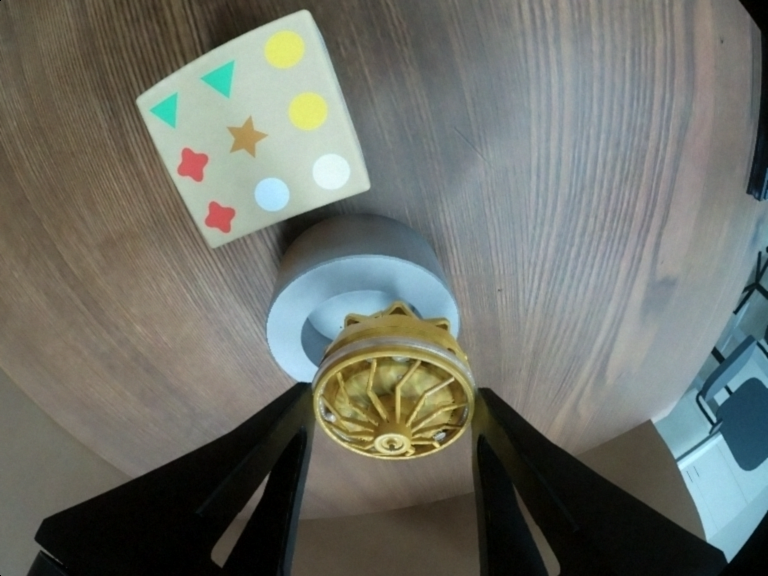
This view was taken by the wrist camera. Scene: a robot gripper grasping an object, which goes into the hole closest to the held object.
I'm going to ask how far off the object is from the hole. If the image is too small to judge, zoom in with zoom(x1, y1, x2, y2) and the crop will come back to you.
zoom(210, 190, 570, 550)
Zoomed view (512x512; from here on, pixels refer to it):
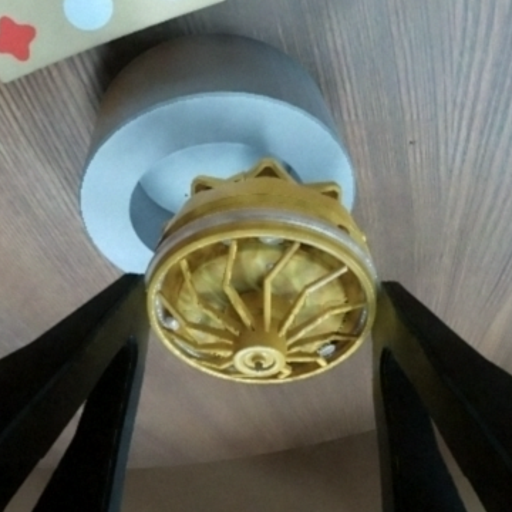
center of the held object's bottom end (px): [263, 245]
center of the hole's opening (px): [218, 215]
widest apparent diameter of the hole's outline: 179 px
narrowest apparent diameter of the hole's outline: 126 px
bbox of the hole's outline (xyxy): [129, 142, 307, 270]
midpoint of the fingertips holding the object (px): [261, 303]
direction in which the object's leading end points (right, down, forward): [0.05, -0.44, 0.89]
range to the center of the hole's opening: 13.7 cm
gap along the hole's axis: 20 mm
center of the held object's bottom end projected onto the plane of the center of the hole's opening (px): [253, 191]
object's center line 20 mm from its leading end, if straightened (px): [275, 312]
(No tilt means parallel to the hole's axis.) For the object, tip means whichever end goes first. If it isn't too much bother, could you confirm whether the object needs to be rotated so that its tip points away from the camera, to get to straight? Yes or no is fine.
No
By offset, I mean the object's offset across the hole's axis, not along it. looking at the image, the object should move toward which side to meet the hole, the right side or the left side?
the left side
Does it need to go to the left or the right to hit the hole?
left
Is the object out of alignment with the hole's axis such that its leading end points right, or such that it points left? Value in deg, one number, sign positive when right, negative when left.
8.2
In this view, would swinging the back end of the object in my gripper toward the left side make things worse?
Yes
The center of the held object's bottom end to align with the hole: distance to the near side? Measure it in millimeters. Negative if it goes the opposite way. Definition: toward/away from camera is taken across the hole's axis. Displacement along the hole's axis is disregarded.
-8
